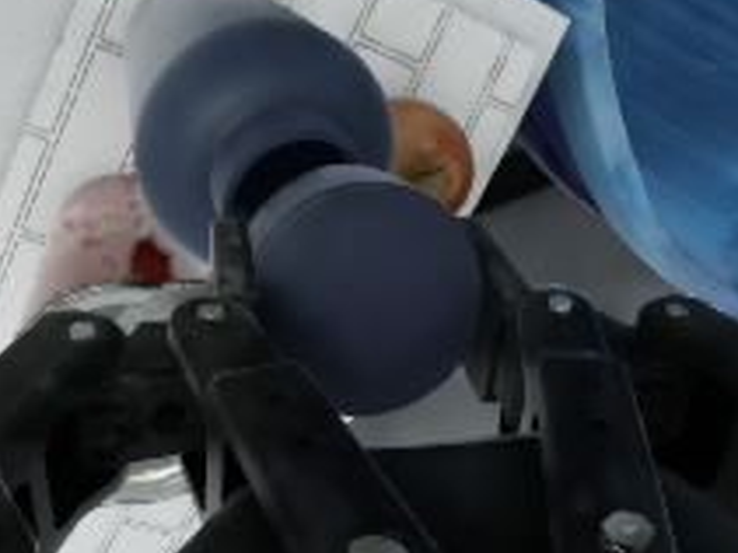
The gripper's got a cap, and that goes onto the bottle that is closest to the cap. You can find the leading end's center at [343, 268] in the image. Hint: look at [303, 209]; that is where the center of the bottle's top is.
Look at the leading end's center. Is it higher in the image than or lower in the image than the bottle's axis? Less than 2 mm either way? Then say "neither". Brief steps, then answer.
Leading end at [343, 268], bottle at [303, 209]
Gap along the axis ≈ 21.2 mm
Pushed straight on, it lands at [319, 230]
Its miss has a component of 21.2 px toward the bottom of the picture
Scale that way ≈ 4.19 px/mm
Offset = 21.2 / 4.19 = 5.1 mm
Answer: Lower

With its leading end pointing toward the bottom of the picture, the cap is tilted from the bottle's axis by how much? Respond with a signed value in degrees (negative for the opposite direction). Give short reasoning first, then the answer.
Leading end at [343, 268]
20 mm back along its center line: [360, 293]
If it were straight, that would be at [371, 312]
The difference has a component of 19.5 px toward the top of the picture
At about 4.95 px/mm, that's 19.5 / 4.95 = 3.9 mm
Its back end leans asin(3.9 / 20) = 11° that way, so its leading end points toward the bottom of the picture
Answer: 11

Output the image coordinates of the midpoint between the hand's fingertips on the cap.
[343, 257]

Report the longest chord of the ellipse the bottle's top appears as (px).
165 px

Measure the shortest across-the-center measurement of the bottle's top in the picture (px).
149 px

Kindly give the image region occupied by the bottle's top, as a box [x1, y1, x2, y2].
[222, 130, 381, 284]

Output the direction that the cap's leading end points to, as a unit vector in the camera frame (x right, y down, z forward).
[-0.01, -0.05, 1.00]

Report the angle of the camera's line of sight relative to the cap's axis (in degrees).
16°

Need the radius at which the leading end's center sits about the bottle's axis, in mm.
6.3 mm
